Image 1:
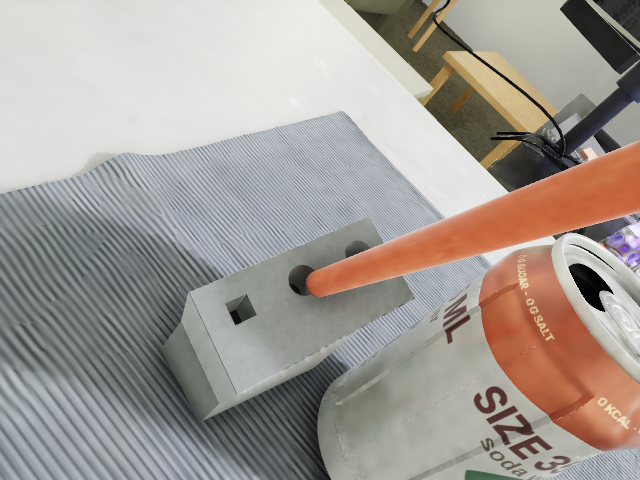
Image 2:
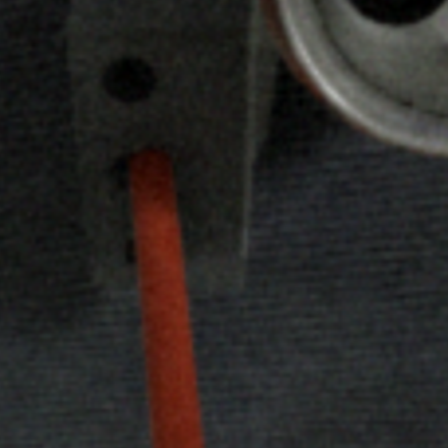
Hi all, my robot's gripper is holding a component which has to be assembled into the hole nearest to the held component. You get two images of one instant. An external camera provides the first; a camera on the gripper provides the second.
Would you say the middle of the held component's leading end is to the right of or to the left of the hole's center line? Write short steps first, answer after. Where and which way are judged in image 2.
Leading end at (150, 162), hole at (135, 172)
Gap along the axis ≈ 0.7 mm
Pushed straight in, it lands at (150, 159)
Its miss has a component of 12.9 px to the right
Scale that way ≈ 5.19 px/mm
Offset = 12.9 / 5.19 = 2.5 mm
=> right
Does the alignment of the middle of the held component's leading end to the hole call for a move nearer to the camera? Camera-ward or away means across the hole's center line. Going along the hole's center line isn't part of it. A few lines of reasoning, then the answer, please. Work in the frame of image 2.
Image 2: leading end at (150, 162), hole at (135, 172)
Image 1: leading end at (317, 284), hole at (303, 280)
Let g be the gap along the axis, d the offset away from image 2's camera, and s the offset to the right in image 2
s ≈ 2.5 mm
In image 2 it looks -2.1 mm out along the axis: 0.67 g + 0.74 d - 0.01 s = -2.1
In image 1 it looks 2.1 mm out along the axis: 0.39 g - 0.81 d - 0.43 s = 2.1
Solving: g = 0.8 mm, d = -3.5 mm
=> no
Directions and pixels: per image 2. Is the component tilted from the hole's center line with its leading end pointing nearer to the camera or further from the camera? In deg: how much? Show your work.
If it were straight, the component would be seen about 42° from end-on
It's seen about 41° from end-on
Its tail end leans 42 - 41 = 1° nearer to the camera, so its leading end points further from the camera
=> further, 1°
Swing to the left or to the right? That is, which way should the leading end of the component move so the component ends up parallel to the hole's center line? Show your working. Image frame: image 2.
Leading end at (150, 162)
50 mm back along its center line: (169, 359)
If it were straight, that would be at (120, 361)
The difference has a component of 47.7 px to the right
At about 5.92 px/mm, that's 47.7 / 5.92 = 8.1 mm
Its tail end leans asin(8.1 / 50) = 9° that way, so its leading end points to the left
=> right
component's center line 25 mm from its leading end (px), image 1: (353, 272)
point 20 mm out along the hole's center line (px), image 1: (324, 259)
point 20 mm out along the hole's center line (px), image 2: (123, 245)
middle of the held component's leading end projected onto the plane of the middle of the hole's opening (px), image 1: (316, 284)
